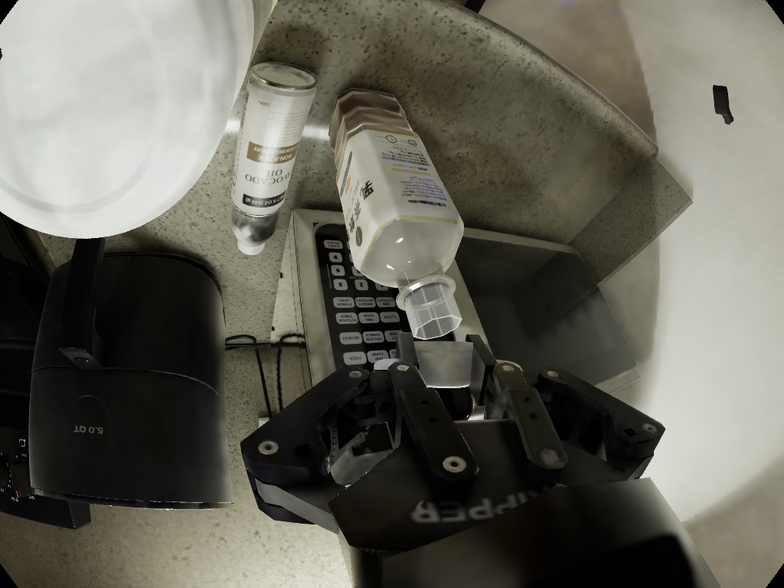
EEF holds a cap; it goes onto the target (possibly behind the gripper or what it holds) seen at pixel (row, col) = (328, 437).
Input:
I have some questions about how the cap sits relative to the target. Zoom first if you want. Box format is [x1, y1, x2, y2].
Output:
[400, 290, 510, 400]
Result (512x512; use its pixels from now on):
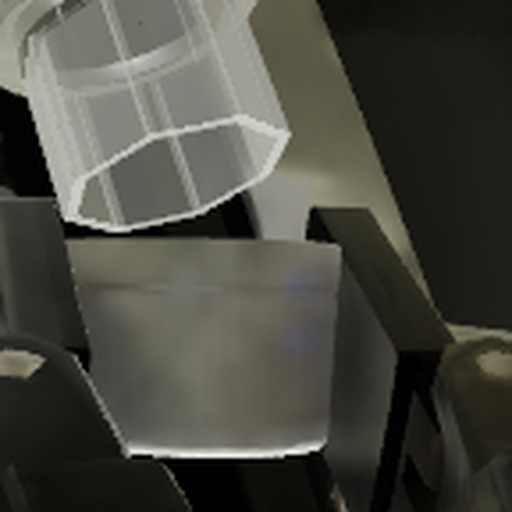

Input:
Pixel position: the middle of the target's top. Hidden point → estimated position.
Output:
(177, 178)

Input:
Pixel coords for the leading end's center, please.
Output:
(194, 243)

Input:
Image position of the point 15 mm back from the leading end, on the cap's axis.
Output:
(190, 384)

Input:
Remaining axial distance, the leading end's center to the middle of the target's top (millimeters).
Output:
7.6 mm

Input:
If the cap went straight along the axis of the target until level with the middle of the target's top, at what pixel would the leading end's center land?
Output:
(174, 180)

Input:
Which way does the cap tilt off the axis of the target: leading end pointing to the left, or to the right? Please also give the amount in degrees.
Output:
20 degrees right

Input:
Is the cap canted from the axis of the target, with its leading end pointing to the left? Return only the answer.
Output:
no

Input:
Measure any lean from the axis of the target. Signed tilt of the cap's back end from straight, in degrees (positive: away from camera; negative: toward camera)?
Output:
+16°

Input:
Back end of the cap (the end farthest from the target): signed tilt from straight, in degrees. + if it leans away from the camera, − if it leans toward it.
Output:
16°
